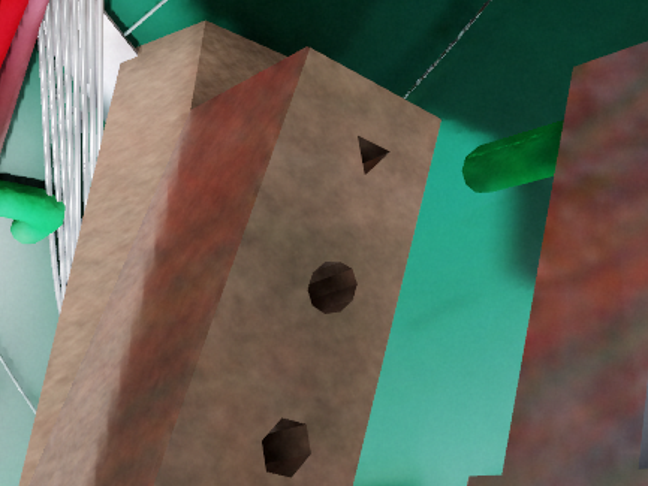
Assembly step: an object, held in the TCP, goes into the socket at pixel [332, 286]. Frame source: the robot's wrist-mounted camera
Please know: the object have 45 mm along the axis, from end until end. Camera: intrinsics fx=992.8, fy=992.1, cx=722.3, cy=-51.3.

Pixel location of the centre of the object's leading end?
[476, 171]
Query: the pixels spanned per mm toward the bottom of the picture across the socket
7.6
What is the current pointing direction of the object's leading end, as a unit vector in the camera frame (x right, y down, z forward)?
[-0.79, 0.31, 0.54]
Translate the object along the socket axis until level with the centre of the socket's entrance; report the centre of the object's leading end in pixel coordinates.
[348, 221]
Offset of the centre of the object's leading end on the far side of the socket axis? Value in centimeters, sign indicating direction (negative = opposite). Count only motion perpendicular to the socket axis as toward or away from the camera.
0.5
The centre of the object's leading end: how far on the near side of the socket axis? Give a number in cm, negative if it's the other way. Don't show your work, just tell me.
-0.5
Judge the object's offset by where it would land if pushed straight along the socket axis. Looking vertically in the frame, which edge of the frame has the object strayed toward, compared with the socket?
The top edge
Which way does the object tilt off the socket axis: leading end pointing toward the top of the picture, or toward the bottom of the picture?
Up
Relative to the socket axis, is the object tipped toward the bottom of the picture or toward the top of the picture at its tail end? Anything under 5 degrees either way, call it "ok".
ok
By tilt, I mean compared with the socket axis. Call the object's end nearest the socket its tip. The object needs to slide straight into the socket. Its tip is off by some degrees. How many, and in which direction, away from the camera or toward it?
3 degrees, away from the camera.
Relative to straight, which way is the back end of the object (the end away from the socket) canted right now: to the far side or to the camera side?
Camera side
